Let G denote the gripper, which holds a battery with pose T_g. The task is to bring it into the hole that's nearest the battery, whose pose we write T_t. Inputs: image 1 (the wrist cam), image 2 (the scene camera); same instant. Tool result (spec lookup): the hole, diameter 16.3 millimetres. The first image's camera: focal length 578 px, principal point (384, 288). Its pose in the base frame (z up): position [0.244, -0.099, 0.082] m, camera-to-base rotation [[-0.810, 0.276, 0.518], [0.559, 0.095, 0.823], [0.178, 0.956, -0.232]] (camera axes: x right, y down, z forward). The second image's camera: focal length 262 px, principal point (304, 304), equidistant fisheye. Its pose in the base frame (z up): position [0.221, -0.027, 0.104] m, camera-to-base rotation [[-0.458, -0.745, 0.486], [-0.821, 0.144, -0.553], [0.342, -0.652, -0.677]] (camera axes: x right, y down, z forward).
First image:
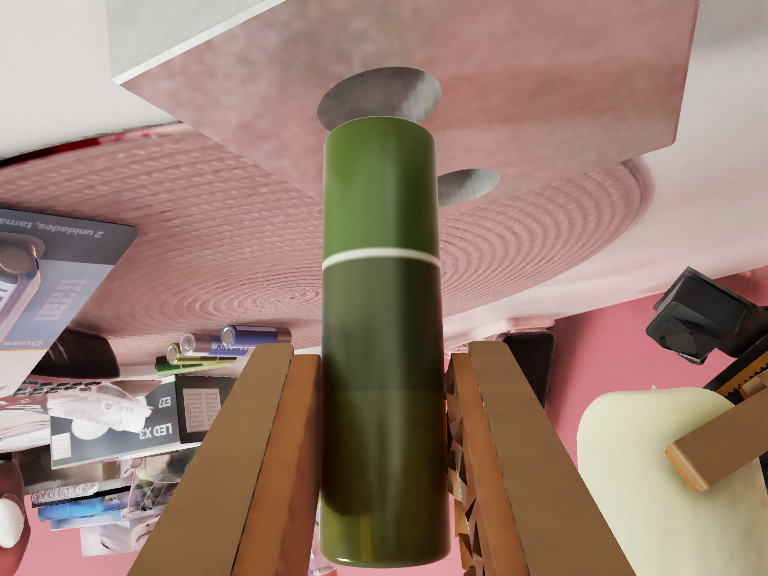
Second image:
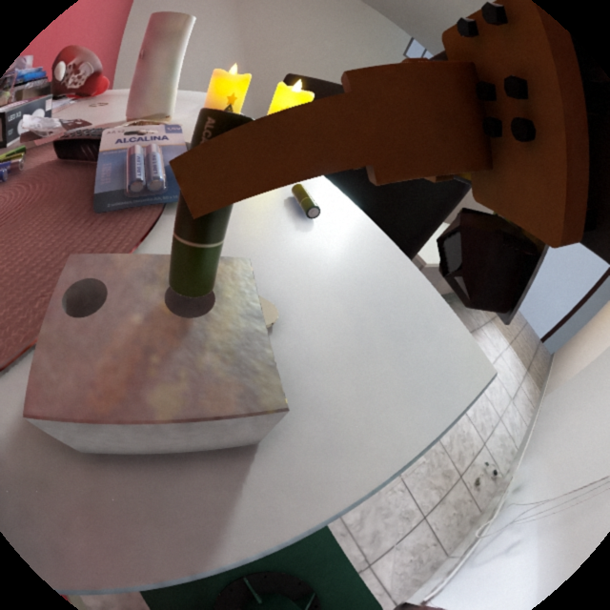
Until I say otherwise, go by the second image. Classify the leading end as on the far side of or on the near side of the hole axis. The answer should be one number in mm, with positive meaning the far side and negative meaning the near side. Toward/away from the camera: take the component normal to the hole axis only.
1
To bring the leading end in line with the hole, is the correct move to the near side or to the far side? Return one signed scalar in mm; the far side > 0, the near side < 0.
-1
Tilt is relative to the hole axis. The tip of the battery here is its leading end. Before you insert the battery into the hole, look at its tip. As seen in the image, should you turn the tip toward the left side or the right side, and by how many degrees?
The right side, 3.6 degrees
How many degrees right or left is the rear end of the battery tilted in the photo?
3.6° right.
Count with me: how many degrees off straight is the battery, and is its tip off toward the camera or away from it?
8.7 degrees, toward the camera.
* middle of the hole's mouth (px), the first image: (379, 106)
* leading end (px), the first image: (379, 132)
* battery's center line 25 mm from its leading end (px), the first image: (382, 325)
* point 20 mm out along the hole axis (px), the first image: (408, 251)
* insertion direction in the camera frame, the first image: [-0.18, -0.96, 0.23]
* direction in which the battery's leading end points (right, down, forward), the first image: [-0.01, -0.97, 0.24]
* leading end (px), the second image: (190, 287)
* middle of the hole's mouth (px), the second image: (189, 297)
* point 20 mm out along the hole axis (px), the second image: (193, 245)
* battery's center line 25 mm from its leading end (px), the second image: (204, 209)
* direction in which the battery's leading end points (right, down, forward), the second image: [-0.35, 0.76, 0.55]
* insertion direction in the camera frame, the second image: [-0.34, 0.65, 0.68]
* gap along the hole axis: 4 mm
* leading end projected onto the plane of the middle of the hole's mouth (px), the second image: (190, 295)
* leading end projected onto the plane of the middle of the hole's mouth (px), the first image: (374, 107)
